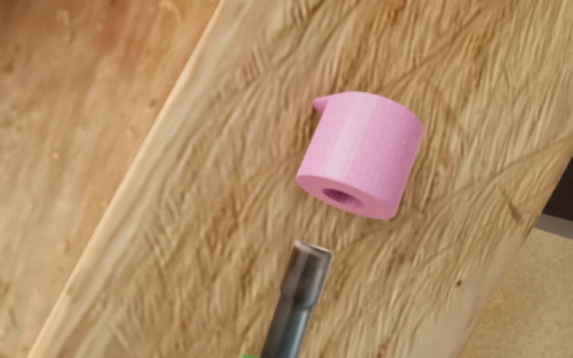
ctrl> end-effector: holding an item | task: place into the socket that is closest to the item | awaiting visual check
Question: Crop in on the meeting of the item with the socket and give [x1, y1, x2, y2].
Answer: [190, 108, 440, 358]
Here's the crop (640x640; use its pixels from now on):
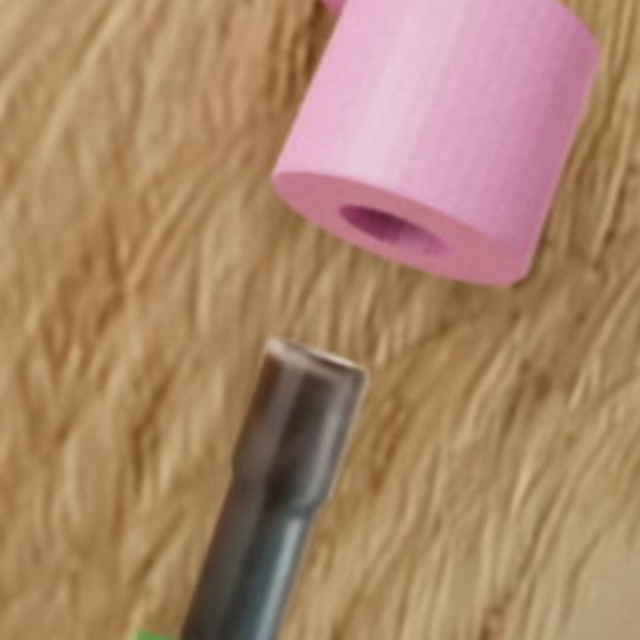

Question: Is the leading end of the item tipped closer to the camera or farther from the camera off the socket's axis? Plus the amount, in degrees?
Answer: Closer, 10°

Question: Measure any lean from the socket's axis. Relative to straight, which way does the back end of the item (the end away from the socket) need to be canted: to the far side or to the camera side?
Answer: Camera side

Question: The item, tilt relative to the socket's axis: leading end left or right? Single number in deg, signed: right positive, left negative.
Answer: -3

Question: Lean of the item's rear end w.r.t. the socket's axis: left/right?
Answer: Right

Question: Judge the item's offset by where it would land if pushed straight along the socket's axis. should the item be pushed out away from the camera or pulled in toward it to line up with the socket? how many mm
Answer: pulled in toward the camera, 8.1 mm

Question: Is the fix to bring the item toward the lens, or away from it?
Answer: Toward the lens, 8.1 mm.
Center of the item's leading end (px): [320, 354]
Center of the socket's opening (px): [393, 231]
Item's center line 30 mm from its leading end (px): [250, 569]
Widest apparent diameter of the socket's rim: 120 px
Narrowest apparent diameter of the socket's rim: 28 px
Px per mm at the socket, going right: 7.7

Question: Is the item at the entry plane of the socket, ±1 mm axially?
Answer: No
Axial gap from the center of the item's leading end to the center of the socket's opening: 17.7 mm
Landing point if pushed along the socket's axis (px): [367, 236]
